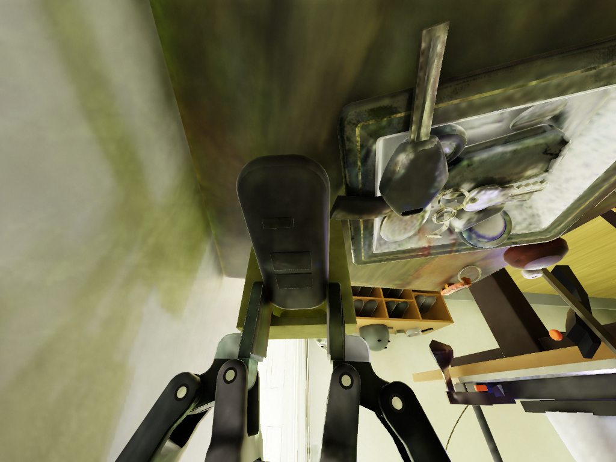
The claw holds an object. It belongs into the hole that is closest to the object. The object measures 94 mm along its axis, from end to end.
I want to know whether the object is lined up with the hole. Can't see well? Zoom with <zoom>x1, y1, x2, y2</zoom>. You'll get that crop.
<zoom>150, 130, 420, 400</zoom>
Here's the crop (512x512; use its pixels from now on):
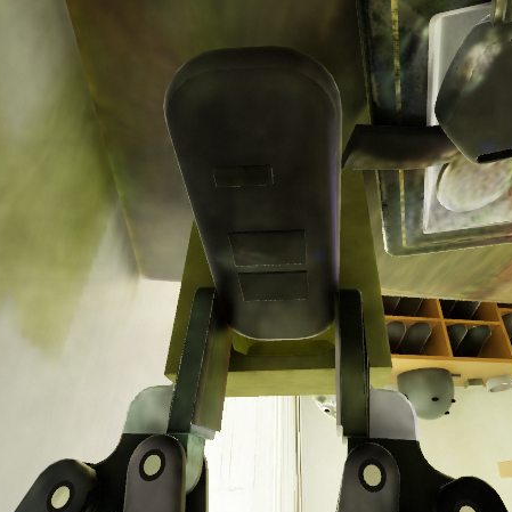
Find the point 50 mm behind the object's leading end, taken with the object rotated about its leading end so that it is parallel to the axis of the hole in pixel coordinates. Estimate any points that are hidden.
(266, 253)
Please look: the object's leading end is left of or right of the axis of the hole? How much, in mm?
left, 0.3 mm
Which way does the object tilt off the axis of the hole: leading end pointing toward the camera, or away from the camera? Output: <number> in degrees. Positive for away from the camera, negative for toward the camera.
-11.3
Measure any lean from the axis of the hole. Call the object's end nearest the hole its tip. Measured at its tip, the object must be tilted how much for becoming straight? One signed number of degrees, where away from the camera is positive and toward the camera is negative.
+11.3°
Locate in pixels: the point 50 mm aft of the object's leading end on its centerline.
(268, 221)
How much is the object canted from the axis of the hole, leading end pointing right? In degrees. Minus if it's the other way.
-2.6
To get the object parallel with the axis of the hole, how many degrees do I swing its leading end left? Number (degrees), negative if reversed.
-2.6
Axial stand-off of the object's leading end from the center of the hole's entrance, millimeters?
3.5 mm
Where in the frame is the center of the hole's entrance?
(285, 332)
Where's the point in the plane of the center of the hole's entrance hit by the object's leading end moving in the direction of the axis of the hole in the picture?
(284, 332)
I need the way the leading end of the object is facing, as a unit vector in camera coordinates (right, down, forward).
[0.05, 0.77, 0.63]
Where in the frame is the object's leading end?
(283, 328)
